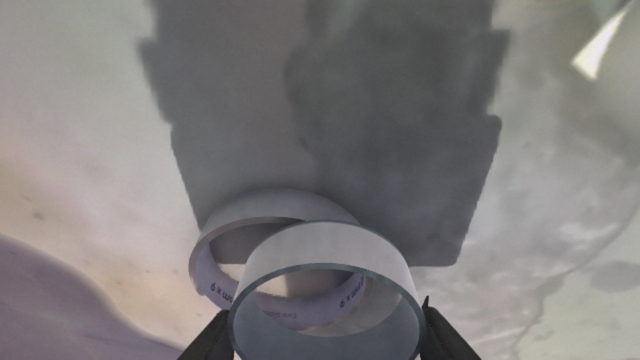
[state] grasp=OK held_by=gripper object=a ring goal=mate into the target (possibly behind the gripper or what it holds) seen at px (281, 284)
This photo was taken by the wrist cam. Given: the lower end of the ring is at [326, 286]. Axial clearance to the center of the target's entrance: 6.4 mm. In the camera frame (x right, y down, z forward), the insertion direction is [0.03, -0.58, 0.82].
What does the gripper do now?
Tilt the ring's back end 8 deg away from the camera, pivoting on its leading end. Shift the ring 0.0172 m left and 0.0097 m away from the camera. Then push it straight in.

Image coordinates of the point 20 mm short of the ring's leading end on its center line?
[325, 338]

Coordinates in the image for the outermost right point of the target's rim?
[365, 290]

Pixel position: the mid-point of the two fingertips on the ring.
[326, 320]

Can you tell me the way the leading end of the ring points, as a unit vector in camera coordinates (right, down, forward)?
[0.03, -0.46, 0.89]

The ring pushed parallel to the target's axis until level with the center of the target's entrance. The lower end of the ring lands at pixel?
[326, 272]
